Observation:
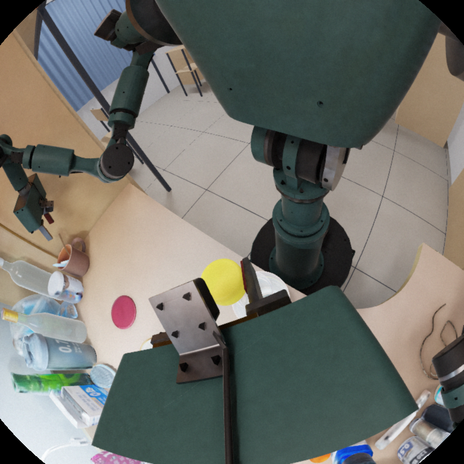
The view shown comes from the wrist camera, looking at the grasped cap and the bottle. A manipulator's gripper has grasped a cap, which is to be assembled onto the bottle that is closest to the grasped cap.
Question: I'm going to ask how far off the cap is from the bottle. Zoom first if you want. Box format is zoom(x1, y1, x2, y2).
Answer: zoom(190, 230, 320, 360)
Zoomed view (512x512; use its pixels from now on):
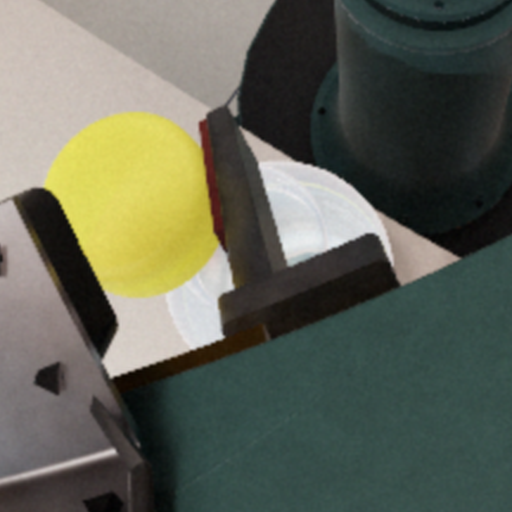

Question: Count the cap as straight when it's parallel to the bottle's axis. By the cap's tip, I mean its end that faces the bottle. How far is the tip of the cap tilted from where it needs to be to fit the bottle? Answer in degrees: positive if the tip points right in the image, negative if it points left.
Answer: +7°

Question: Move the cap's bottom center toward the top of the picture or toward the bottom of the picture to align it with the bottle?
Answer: Down

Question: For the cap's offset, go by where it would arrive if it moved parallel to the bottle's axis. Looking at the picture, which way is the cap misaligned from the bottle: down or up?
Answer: Up

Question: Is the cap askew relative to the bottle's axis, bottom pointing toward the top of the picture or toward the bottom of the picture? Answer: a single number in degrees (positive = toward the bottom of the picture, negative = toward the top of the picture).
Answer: 6

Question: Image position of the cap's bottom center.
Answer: [146, 215]

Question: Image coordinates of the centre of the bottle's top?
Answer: [247, 238]

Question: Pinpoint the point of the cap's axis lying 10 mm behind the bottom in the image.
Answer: [129, 201]

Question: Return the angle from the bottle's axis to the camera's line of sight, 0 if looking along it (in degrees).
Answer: 14

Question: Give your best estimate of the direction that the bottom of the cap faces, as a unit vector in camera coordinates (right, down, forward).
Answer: [0.36, 0.53, 0.77]

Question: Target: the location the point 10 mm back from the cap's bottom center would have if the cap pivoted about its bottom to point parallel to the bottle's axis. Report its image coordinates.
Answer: [134, 205]

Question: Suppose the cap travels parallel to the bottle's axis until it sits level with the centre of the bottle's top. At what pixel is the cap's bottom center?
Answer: [158, 225]

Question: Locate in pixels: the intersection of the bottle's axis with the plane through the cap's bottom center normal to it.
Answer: [240, 229]
